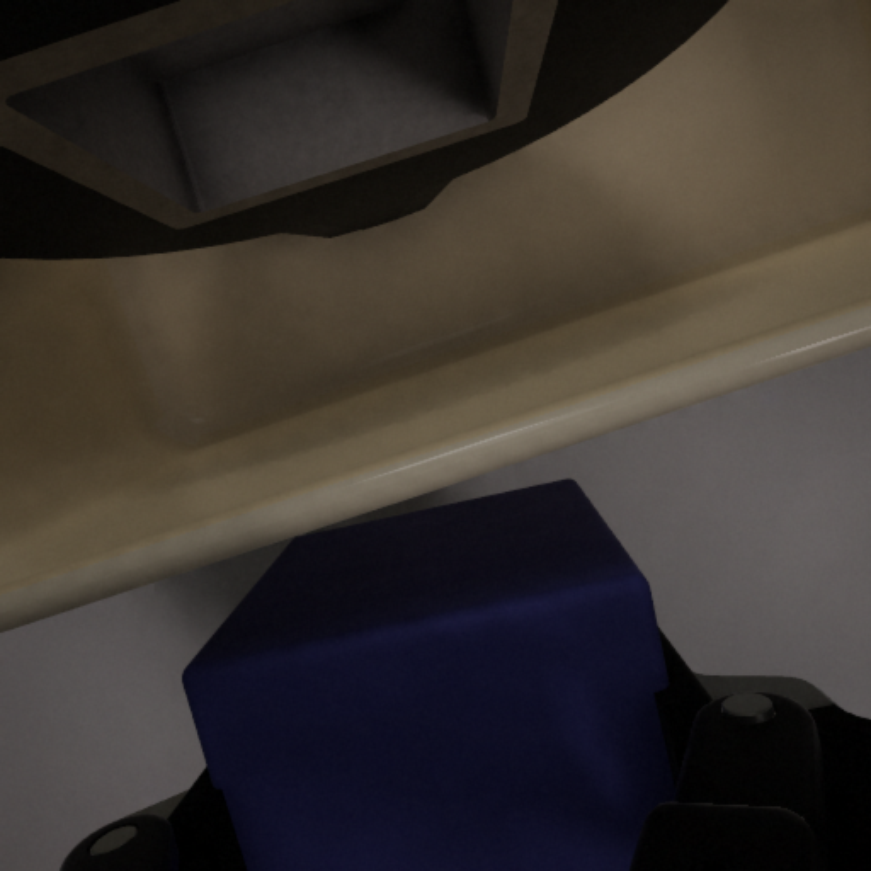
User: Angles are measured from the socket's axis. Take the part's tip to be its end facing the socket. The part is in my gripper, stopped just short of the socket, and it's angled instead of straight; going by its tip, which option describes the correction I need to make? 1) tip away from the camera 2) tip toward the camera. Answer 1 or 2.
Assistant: 1

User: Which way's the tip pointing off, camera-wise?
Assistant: Toward the camera.

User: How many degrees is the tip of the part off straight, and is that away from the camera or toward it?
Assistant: 3°, toward the camera

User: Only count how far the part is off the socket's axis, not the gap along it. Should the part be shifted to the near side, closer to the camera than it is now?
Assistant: Yes

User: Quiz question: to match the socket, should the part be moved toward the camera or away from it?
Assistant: Toward it

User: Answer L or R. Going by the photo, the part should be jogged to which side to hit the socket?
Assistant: R

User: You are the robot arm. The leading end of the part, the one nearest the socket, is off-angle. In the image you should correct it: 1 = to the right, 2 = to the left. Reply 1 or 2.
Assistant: 2

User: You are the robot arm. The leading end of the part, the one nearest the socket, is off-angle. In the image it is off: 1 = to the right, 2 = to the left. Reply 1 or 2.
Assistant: 1

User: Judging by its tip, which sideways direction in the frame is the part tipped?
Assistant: Right
